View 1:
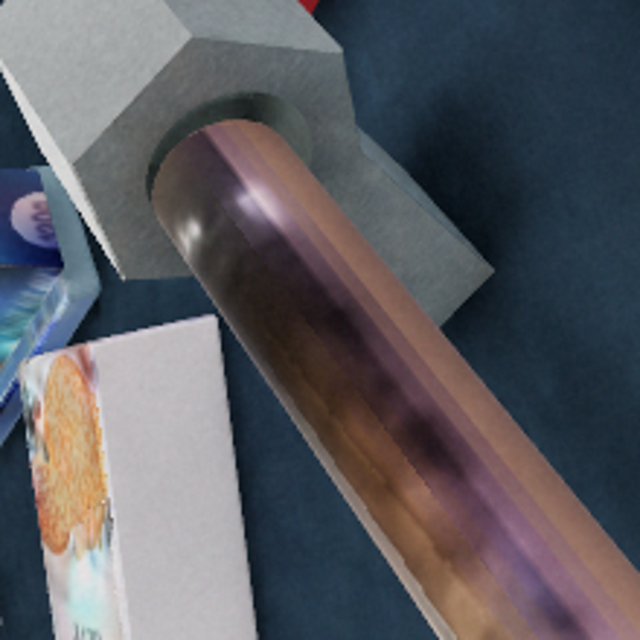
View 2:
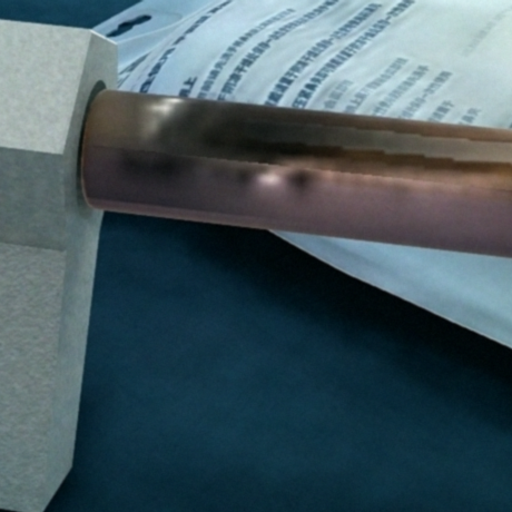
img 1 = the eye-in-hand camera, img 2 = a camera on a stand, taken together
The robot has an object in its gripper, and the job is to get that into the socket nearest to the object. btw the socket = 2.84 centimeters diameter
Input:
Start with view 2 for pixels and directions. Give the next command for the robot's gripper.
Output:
Shift the object 2 mm away from the camera. Then push it straight in.
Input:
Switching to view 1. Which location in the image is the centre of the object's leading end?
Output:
(221, 179)
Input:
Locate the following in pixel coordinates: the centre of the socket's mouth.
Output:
(232, 168)
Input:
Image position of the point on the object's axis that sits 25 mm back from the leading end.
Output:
(291, 272)
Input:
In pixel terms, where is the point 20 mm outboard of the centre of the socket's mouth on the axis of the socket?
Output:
(289, 242)
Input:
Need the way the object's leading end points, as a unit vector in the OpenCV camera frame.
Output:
[-0.58, -0.65, 0.50]
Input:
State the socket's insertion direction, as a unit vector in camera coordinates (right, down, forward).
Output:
[-0.58, -0.65, 0.48]
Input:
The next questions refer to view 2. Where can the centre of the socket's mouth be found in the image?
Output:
(93, 150)
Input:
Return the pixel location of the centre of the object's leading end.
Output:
(93, 148)
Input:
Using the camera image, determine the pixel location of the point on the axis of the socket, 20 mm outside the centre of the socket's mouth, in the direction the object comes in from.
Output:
(190, 163)
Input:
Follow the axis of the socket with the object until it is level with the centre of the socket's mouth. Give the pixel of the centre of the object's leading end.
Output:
(91, 148)
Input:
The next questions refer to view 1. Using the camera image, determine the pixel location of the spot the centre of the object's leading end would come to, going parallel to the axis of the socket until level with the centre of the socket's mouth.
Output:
(220, 177)
